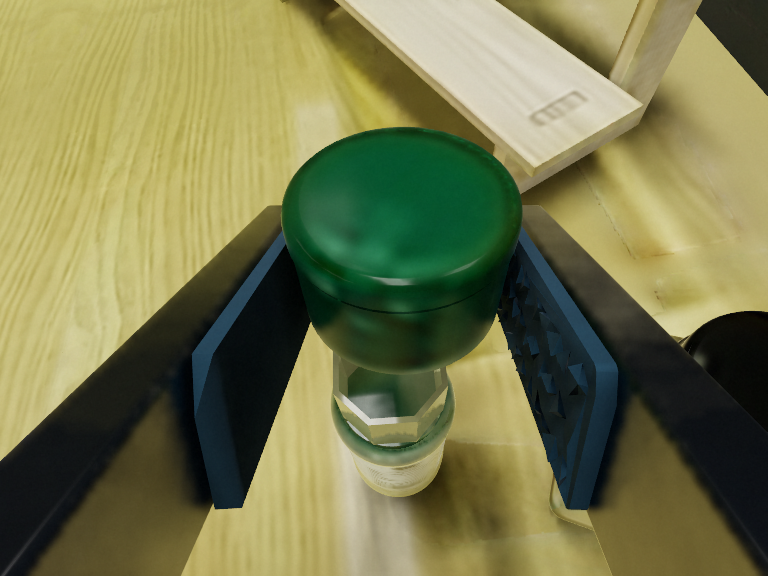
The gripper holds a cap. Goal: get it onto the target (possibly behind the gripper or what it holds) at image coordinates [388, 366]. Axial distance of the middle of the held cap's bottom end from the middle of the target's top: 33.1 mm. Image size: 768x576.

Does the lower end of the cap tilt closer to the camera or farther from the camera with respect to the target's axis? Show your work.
Lower end at (401, 290)
20 mm back along its center line: (400, 209)
If it were straight, that would be at (400, 223)
The difference has a component of 14.8 px farther from the camera
At about 5.39 px/mm, that's 14.8 / 5.39 = 2.7 mm
Its tail end leans asin(2.7 / 20) = 8° that way, so its lower end points closer to the camera
Answer: closer

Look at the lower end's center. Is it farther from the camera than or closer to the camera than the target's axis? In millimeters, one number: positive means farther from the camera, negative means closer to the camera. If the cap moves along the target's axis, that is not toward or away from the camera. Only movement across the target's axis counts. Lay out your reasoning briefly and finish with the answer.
Lower end at (401, 290), target at (388, 366)
Gap along the axis ≈ 33.1 mm
Pushed straight on, it lands at (403, 358)
Its miss has a component of 7.0 px farther from the camera
Scale that way ≈ 3.95 px/mm
Offset = 7.0 / 3.95 = 1.8 mm
Answer: 1.8

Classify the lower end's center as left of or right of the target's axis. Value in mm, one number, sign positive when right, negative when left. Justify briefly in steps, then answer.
Lower end at (401, 290), target at (388, 366)
Gap along the axis ≈ 33.1 mm
Pushed straight on, it lands at (403, 358)
Its miss has a component of 15.5 px right
Scale that way ≈ 4.18 px/mm
Offset = 15.5 / 4.18 = 3.7 mm
Answer: 3.7

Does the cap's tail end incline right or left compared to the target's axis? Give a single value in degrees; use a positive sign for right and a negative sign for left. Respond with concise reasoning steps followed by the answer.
Lower end at (401, 290)
20 mm back along its center line: (400, 209)
If it were straight, that would be at (400, 223)
The difference has a component of 1.8 px right
At about 6.79 px/mm, that's 1.8 / 6.79 = 0.3 mm
Its tail end leans asin(0.3 / 20) = 1° that way, so its lower end points left
Answer: 1
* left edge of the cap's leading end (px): (307, 295)
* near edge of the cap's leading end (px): (408, 376)
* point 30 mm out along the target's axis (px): (382, 308)
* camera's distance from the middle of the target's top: 11.8 cm
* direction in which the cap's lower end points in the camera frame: [0.04, 0.61, 0.79]
